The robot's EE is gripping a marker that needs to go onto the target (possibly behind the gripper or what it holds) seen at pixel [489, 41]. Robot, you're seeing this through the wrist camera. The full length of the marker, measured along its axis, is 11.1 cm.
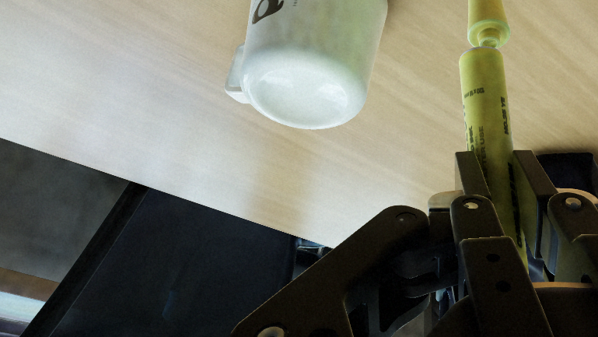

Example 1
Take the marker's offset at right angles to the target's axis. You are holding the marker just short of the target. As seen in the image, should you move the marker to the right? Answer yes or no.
Yes

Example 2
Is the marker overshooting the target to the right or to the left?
left

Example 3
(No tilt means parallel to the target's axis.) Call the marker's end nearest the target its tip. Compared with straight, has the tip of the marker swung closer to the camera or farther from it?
closer

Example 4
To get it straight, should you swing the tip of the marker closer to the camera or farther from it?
farther
